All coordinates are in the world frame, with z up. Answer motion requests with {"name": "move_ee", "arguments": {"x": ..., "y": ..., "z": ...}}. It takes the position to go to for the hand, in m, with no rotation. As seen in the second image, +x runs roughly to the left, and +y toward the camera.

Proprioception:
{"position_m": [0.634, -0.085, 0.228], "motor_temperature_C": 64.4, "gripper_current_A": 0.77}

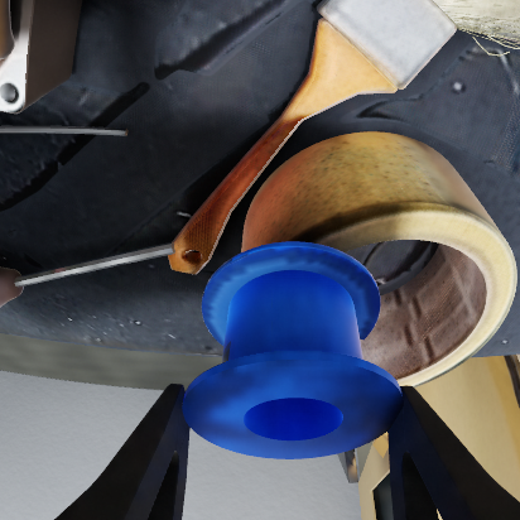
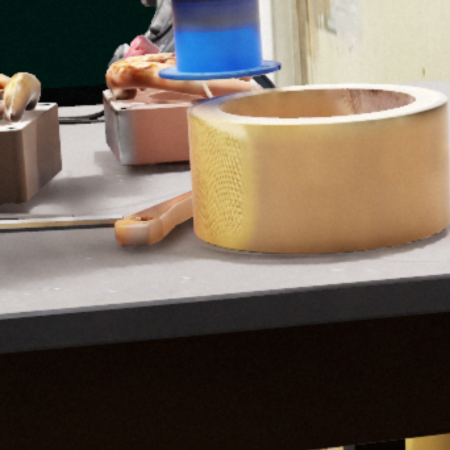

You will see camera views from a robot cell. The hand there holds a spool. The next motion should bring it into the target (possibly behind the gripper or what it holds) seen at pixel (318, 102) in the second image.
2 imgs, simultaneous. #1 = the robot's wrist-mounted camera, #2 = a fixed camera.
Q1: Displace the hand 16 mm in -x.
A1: {"name": "move_ee", "arguments": {"x": 0.618, "y": -0.085, "z": 0.228}}
